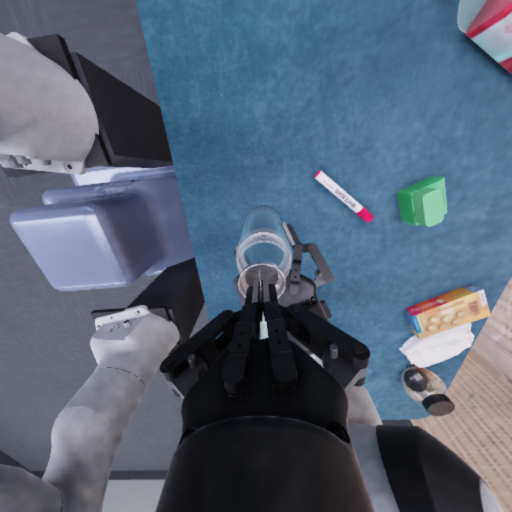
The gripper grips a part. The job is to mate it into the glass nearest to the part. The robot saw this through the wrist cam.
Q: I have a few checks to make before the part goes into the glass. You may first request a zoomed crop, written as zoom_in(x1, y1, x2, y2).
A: zoom_in(220, 220, 330, 330)
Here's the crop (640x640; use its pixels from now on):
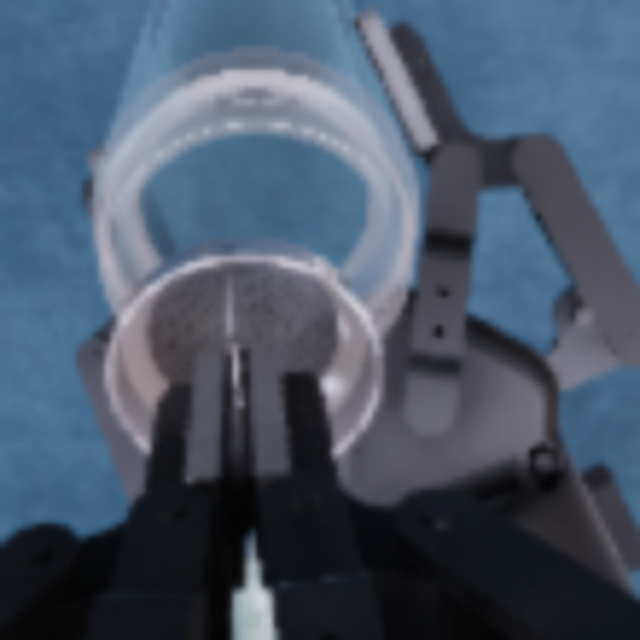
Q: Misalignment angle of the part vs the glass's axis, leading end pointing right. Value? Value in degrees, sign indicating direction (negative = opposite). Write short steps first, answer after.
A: Leading end at (243, 333)
10 mm back along its center line: (244, 362)
If it were straight, that would be at (243, 361)
The difference has a component of 0.8 px right
At about 5.34 px/mm, that's 0.8 / 5.34 = 0.1 mm
Its rear end leans asin(0.1 / 10) = 1° that way, so its leading end points left
So: -1
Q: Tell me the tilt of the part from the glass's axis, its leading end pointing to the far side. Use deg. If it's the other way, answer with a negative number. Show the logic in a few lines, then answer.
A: If it were straight, the part would be seen about 31° from end-on
It's seen about 32° from end-on
Its rear end leans 32 - 31 = 1° to the far side, so its leading end points to the near side
So: -1
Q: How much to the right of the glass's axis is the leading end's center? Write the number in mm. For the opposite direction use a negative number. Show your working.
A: Leading end at (243, 333), glass at (255, 265)
Gap along the axis ≈ 5.6 mm
Pushed straight in, it lands at (243, 319)
Its miss has a component of 13.6 px left
Scale that way ≈ 5.05 px/mm
Offset = 13.6 / 5.05 = 2.7 mm
So: -2.7
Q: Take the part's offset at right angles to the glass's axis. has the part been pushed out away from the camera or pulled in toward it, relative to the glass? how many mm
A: pushed out away from the camera, 12.0 mm
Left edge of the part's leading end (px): (136, 336)
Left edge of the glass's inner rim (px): (114, 268)
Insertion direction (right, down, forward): [0.03, -0.41, 0.91]
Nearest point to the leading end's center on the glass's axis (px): (256, 279)
